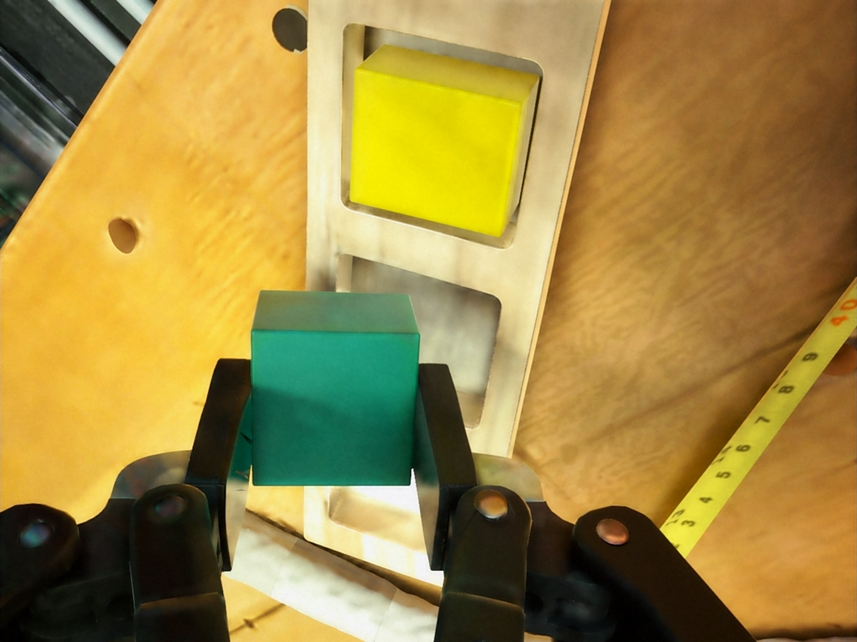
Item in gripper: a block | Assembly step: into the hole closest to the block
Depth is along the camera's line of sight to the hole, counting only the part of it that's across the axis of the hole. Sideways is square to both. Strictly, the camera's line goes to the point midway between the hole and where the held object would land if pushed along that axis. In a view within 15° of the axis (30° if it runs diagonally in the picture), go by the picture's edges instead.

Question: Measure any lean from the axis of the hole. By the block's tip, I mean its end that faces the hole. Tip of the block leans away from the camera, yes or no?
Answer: Yes

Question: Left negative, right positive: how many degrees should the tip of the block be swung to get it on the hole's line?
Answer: 15°

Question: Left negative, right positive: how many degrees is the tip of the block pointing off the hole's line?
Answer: -15°

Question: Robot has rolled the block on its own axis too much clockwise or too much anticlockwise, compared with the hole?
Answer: anticlockwise

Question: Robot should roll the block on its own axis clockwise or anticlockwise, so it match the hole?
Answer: clockwise

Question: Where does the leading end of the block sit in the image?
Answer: [333, 363]

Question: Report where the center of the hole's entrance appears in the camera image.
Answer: [411, 344]

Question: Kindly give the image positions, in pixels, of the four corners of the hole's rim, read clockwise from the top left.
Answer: [337, 250], [504, 297], [479, 431], [331, 385]

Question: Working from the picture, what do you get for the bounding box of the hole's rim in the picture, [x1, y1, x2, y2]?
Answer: [331, 250, 504, 431]

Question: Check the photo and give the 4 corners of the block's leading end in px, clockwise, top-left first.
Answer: [259, 288], [410, 292], [401, 432], [259, 431]

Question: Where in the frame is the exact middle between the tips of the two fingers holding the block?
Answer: [334, 389]

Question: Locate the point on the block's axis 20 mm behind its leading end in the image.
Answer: [334, 404]

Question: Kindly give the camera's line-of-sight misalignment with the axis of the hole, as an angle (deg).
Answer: 41°

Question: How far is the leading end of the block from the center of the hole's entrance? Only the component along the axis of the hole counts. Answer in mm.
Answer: 13.3 mm

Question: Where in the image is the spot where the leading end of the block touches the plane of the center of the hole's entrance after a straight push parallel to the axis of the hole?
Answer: [357, 330]

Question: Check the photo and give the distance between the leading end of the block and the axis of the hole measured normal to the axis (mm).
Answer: 13.3 mm
